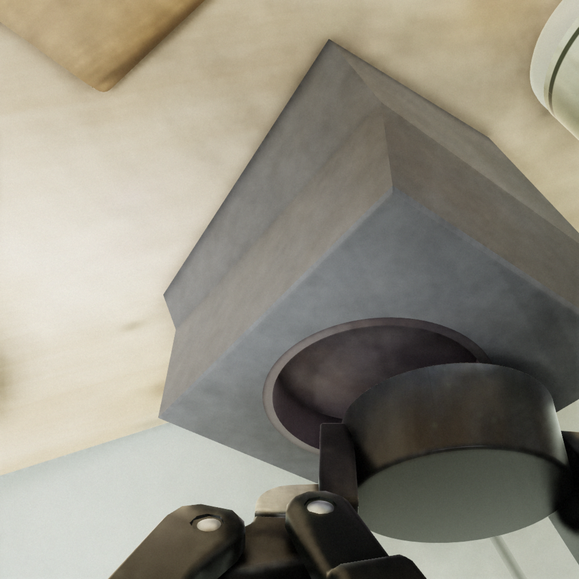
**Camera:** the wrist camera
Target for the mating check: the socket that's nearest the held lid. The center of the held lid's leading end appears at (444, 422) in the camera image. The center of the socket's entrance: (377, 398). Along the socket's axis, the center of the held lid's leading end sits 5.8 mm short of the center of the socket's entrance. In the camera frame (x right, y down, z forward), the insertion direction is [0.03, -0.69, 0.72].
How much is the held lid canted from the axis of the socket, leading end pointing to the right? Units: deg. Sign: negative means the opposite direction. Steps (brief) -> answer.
Leading end at (444, 422)
20 mm back along its center line: (458, 502)
If it were straight, that would be at (457, 498)
The difference has a component of 1.0 px to the right
At about 4.68 px/mm, that's 1.0 / 4.68 = 0.2 mm
Its tail end leans asin(0.2 / 20) = 1° that way, so its leading end points to the left
Final answer: -1
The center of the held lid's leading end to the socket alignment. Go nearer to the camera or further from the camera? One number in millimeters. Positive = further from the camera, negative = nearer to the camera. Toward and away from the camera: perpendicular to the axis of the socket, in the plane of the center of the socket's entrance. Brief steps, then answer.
Leading end at (444, 422), socket at (377, 398)
Gap along the axis ≈ 5.8 mm
Pushed straight in, it lands at (441, 402)
Its miss has a component of 9.9 px further from the camera
Scale that way ≈ 2.5 px/mm
Offset = 9.9 / 2.5 = 4.0 mm
Final answer: -4.0
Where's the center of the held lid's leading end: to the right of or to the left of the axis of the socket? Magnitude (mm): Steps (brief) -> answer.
Leading end at (444, 422), socket at (377, 398)
Gap along the axis ≈ 5.8 mm
Pushed straight in, it lands at (441, 402)
Its miss has a component of 62.8 px to the right
Scale that way ≈ 4.15 px/mm
Offset = 62.8 / 4.15 = 15.1 mm
Final answer: Right, 15.1 mm
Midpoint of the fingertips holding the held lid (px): (445, 462)
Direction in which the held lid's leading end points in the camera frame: [0.00, -0.75, 0.66]
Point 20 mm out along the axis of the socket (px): (383, 471)
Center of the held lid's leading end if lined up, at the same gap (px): (379, 418)
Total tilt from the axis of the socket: 5 degrees
